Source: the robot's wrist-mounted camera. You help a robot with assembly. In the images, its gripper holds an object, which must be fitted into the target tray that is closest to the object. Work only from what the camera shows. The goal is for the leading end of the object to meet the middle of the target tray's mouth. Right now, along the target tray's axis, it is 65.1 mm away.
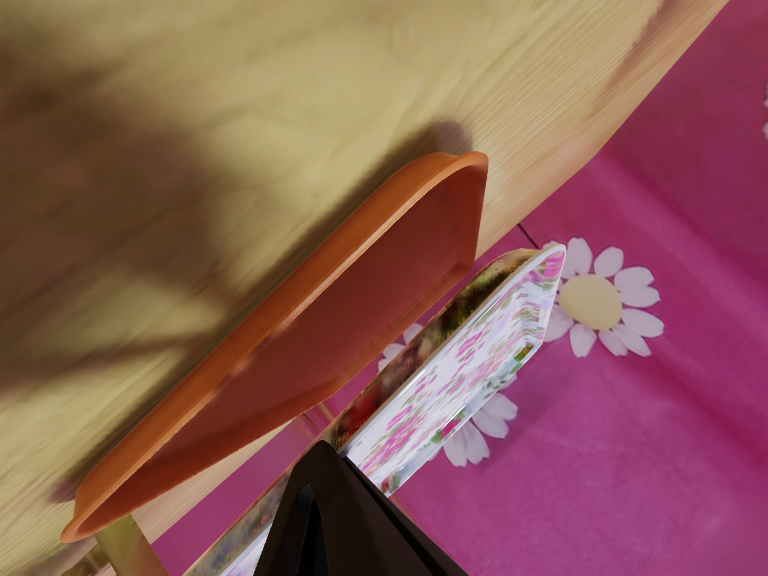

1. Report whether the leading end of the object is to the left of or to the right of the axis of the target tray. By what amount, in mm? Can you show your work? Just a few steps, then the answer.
Leading end at [419, 417], target tray at [365, 342]
Gap along the axis ≈ 65.1 mm
Pushed straight in, it lands at [361, 346]
Its miss has a component of 5.2 px to the left
Scale that way ≈ 1.36 px/mm
Offset = 5.2 / 1.36 = 3.8 mm
Answer: Left, 3.8 mm

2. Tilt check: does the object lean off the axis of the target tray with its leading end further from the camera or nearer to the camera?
Further

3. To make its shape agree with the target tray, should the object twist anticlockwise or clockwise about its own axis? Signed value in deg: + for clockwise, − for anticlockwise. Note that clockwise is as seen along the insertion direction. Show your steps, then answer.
Across its leading end, its midline runs from [322, 514] to [522, 314]
Matched to the target tray, that would run from [324, 513] to [521, 313]
So it's rolled about 2° clockwise
Answer: -2

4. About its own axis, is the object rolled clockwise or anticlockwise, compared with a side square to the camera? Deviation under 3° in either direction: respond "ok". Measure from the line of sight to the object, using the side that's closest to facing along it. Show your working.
Across its leading end, its midline runs from [322, 514] to [522, 314]
Square to the camera, that would run from [305, 523] to [519, 324]
So it's rolled about 14° anticlockwise
Answer: Anticlockwise

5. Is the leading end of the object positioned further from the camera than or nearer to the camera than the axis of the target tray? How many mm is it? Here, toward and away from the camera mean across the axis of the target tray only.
Unclear from this view: probably between 7.0 mm nearer and 15.0 mm further. A closer look or another angle would help.
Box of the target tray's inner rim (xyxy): [38, 133, 487, 564]
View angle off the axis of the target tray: 82°
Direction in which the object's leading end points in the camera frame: [-0.62, -0.63, 0.46]
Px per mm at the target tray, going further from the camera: 0.2
